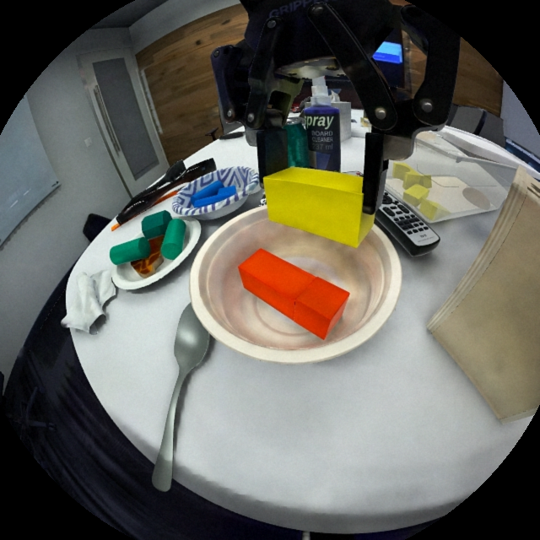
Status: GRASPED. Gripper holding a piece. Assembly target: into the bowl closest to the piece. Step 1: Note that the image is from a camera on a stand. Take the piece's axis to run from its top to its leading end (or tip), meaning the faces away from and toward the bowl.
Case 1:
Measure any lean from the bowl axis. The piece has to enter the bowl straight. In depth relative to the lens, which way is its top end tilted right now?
Away from the lens

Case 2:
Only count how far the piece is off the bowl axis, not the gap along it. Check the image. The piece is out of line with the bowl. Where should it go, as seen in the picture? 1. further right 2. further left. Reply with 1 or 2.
2

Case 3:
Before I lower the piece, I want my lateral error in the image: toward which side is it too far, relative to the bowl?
The right.

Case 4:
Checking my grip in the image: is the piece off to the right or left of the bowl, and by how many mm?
Right, 18.9 mm
